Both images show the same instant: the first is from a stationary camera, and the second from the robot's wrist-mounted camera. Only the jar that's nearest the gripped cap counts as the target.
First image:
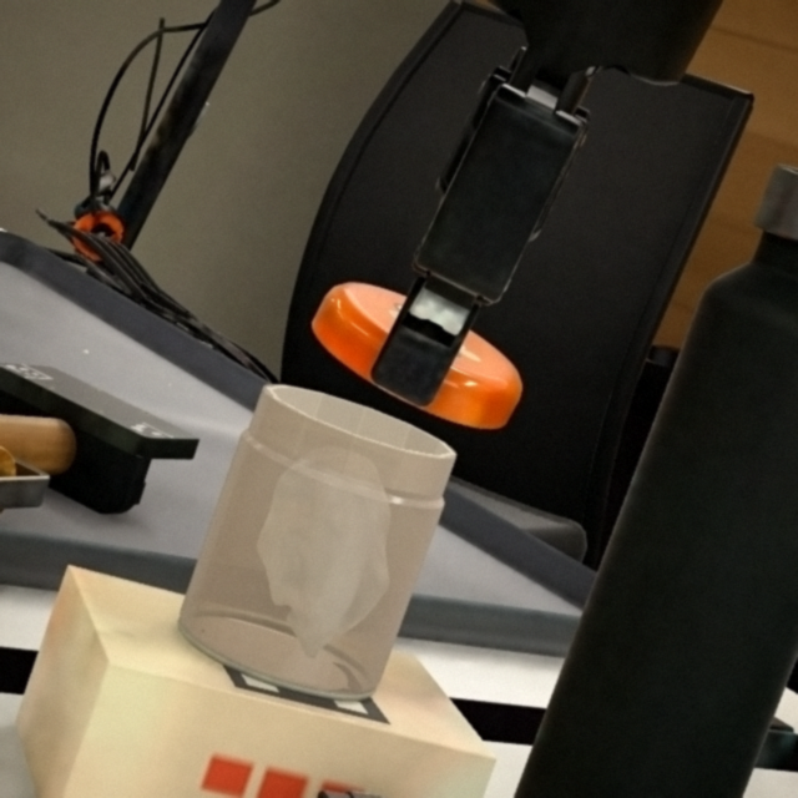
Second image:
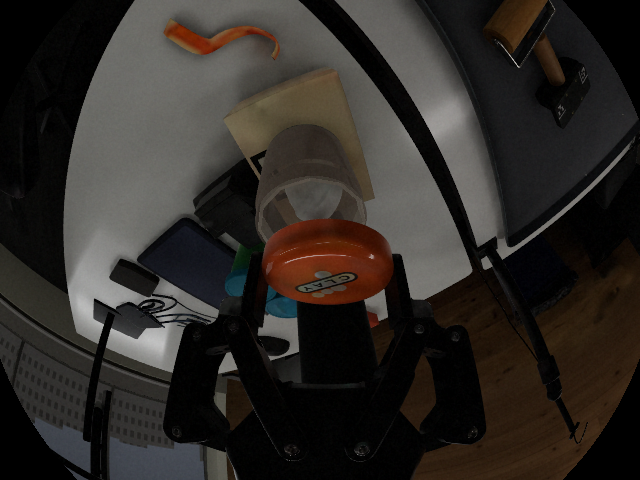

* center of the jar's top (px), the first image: [361, 420]
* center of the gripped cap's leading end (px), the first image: [409, 372]
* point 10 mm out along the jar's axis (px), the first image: [371, 391]
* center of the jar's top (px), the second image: [312, 225]
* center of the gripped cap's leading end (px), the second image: [327, 259]
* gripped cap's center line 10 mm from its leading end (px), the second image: [327, 275]
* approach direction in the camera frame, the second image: [-0.10, -0.71, 0.69]
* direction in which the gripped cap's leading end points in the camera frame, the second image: [0.03, -0.81, 0.59]
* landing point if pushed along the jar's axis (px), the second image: [324, 236]
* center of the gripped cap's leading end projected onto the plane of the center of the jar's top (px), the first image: [390, 427]
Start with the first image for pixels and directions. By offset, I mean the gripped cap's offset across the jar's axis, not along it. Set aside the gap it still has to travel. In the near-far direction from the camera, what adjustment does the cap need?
Move it nearer the camera.
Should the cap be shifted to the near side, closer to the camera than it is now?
Yes
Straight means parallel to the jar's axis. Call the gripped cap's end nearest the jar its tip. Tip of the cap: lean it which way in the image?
Right
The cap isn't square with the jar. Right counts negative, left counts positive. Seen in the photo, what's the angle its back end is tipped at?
-8.0°
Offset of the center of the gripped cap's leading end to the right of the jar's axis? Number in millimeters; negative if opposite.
9.6
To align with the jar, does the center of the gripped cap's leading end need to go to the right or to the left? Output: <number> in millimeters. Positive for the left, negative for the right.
9.6
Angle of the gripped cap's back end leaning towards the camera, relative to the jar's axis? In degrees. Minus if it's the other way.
7.4
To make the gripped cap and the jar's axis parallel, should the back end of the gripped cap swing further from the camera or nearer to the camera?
further
